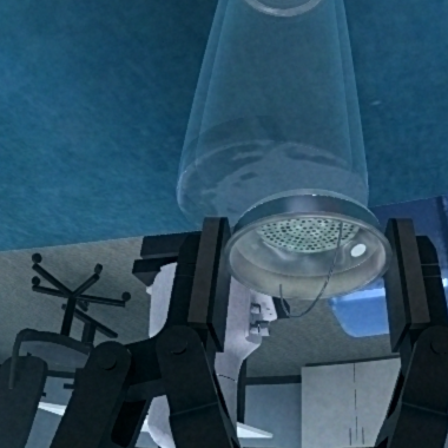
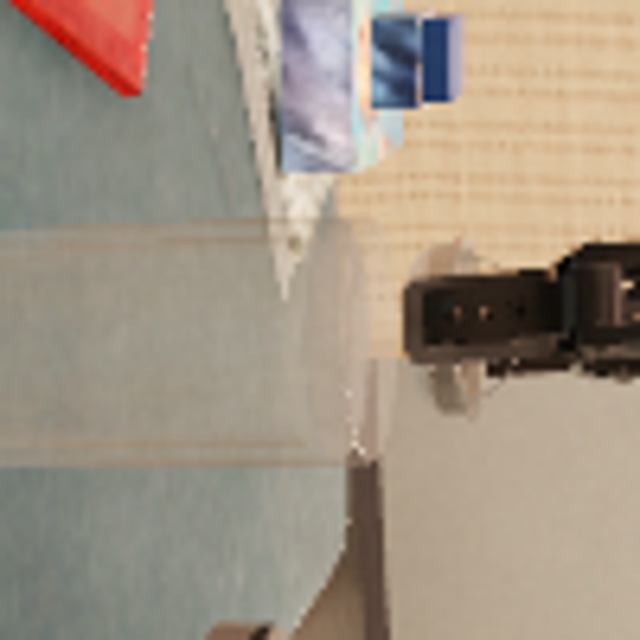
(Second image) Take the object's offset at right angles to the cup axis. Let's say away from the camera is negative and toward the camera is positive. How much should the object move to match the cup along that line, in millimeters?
+12 mm

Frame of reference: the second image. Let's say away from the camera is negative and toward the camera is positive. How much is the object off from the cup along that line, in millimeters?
-12 mm

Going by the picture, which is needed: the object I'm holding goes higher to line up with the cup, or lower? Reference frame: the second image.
lower

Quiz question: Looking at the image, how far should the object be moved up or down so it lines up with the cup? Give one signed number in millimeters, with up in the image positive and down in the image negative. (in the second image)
-2 mm

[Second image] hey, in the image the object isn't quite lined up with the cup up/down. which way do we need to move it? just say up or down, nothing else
down

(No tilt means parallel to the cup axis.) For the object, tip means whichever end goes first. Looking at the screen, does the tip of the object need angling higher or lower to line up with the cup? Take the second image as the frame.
Higher
